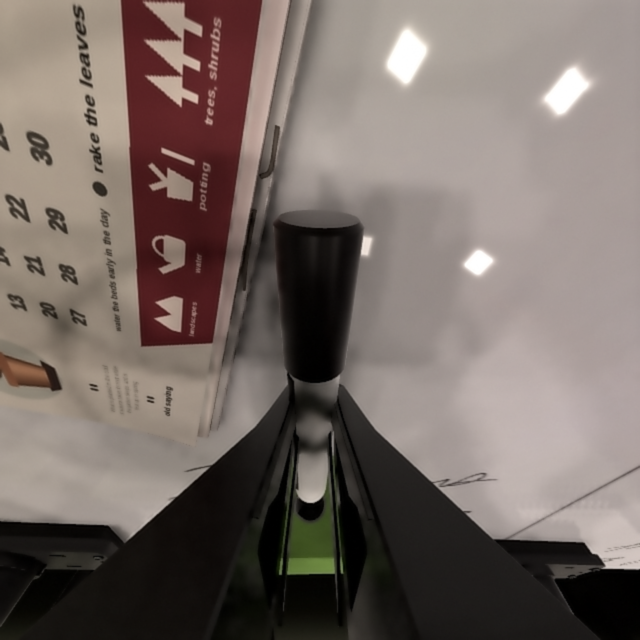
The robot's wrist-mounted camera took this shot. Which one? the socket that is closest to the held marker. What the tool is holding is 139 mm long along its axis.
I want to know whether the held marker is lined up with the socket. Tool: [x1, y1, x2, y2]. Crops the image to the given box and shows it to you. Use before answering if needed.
[210, 390, 390, 570]
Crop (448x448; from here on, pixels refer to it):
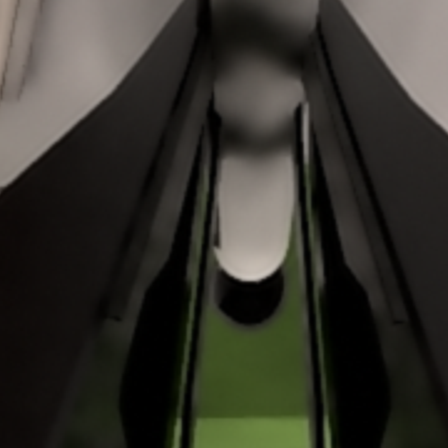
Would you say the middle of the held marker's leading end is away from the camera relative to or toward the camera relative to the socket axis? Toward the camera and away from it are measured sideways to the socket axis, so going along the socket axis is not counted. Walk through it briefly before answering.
Leading end at (250, 237), socket at (248, 282)
Gap along the axis ≈ 31.7 mm
Pushed straight in, it lands at (248, 293)
Its miss has a component of 11.4 px toward the camera
Scale that way ≈ 4.77 px/mm
Offset = 11.4 / 4.77 = 2.4 mm
=> toward
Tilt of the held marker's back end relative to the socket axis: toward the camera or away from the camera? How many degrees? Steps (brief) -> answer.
Leading end at (250, 237)
50 mm back along its center line: (254, 119)
If it were straight, that would be at (256, 110)
The difference has a component of 9.1 px toward the camera
At about 5.53 px/mm, that's 9.1 / 5.53 = 1.6 mm
Its back end leans asin(1.6 / 50) = 2° that way, so its leading end points away from the camera
=> 2° toward
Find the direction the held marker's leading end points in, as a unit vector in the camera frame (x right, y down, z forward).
[-0.04, 0.82, 0.58]
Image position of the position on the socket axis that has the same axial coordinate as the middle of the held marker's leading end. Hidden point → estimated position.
(250, 225)
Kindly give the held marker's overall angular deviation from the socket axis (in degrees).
2
